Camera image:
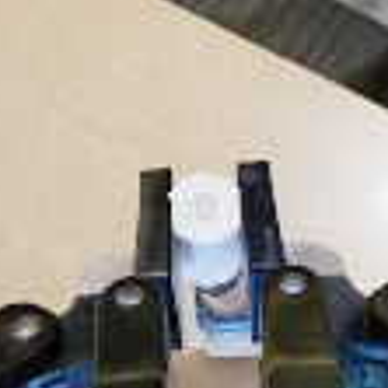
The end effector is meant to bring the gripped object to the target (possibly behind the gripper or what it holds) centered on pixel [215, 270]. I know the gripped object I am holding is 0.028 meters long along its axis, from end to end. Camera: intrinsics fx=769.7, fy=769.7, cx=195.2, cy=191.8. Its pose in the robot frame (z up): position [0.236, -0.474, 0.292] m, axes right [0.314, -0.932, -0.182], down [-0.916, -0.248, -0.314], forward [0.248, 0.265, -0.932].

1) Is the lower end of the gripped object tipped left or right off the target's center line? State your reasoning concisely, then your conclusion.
Lower end at [208, 251]
20 mm back along its center line: [206, 220]
If it were straight, that would be at [193, 229]
The difference has a component of 12.3 px right
At about 4.44 px/mm, that's 12.3 / 4.44 = 2.8 mm
Its top leans asin(2.8 / 20) = 8° that way, so its lower end points left
Answer: Left
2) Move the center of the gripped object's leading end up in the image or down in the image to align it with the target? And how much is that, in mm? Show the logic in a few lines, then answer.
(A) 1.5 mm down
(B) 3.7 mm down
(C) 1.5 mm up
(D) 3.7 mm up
Lower end at [208, 251], target at [215, 270]
Gap along the axis ≈ 5.1 mm
Pushed straight on, it lands at [212, 255]
Its miss has a component of 14.2 px up in the image
Scale that way ≈ 3.88 px/mm
Offset = 14.2 / 3.88 = 3.7 mm
Answer: B
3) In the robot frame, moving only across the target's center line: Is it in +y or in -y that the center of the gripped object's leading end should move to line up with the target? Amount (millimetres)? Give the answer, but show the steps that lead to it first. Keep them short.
Move right ≈ 0.7 mm, along [0.32, -0.95, 0.00]
Move down in the image ≈ 3.7 mm, along [-0.95, -0.32, 0.00]
y: 0.7 × -0.95 + 3.7 × -0.32 = -1.8 mm
Answer: 1.8 mm -y
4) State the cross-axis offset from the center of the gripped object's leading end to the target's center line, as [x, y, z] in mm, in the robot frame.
[-3.2, -1.8, 0.0]
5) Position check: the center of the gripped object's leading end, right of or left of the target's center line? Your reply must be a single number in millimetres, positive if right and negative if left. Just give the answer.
-0.7
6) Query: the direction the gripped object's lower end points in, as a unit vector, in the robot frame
[-0.14, 0.10, -0.99]
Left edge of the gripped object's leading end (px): [172, 250]
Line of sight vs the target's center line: 16°
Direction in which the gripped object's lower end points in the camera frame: [0.04, 0.41, 0.91]
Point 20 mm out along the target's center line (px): [201, 250]
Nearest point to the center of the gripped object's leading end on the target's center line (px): [211, 265]
